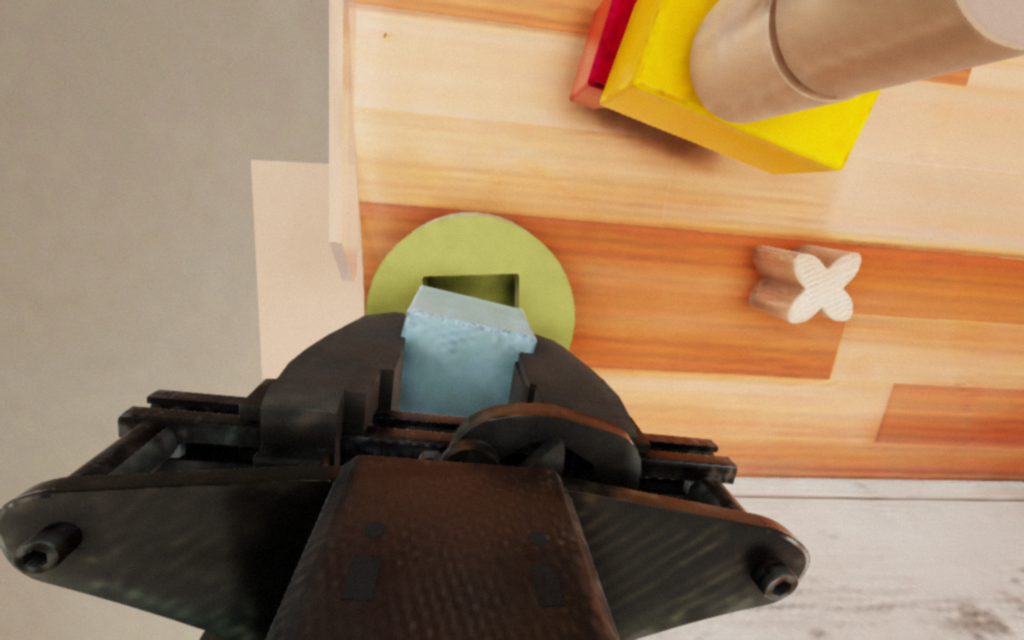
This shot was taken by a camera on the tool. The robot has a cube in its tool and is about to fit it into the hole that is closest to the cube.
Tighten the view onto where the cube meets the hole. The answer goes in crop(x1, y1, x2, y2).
crop(330, 210, 550, 430)
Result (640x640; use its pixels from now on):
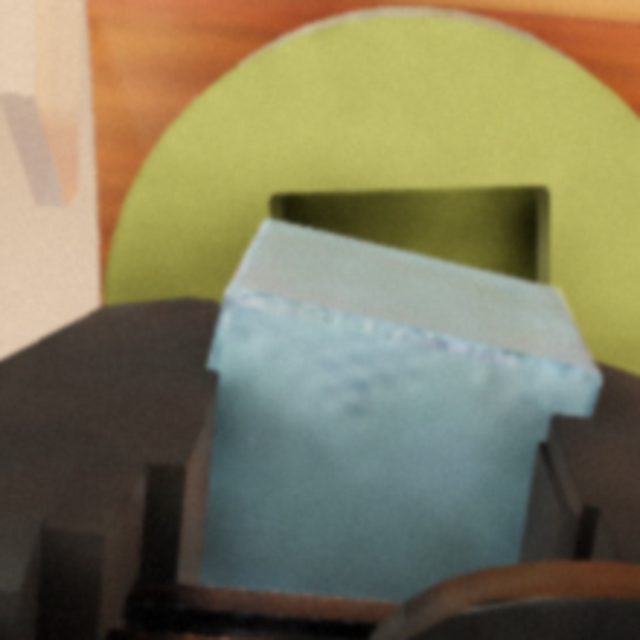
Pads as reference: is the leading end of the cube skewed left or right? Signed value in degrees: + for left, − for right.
0
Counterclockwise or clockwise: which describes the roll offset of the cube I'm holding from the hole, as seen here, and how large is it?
Clockwise, 16°.
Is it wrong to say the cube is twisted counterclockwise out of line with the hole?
Yes
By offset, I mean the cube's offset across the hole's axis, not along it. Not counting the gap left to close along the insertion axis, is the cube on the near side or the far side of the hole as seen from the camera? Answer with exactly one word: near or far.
near
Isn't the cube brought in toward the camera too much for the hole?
Yes
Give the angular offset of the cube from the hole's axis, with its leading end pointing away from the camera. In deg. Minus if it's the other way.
0
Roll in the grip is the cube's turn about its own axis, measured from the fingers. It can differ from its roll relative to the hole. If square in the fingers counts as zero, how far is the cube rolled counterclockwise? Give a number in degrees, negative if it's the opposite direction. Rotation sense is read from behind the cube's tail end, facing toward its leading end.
-7
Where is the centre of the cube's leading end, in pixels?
(377, 397)
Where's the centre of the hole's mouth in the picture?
(414, 327)
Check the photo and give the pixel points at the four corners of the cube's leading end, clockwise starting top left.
(264, 211), (562, 287), (479, 566), (195, 505)
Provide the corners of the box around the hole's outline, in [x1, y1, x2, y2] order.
[268, 185, 550, 464]
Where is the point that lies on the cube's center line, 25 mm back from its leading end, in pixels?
(373, 500)
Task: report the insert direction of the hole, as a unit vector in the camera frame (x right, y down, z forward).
[-0.09, -0.27, 0.96]
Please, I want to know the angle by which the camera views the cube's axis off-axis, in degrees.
19 deg
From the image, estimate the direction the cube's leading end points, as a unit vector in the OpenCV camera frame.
[-0.10, -0.27, 0.96]
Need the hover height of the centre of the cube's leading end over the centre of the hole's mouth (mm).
27 mm
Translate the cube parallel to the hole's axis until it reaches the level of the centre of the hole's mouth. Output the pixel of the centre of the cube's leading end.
(381, 320)
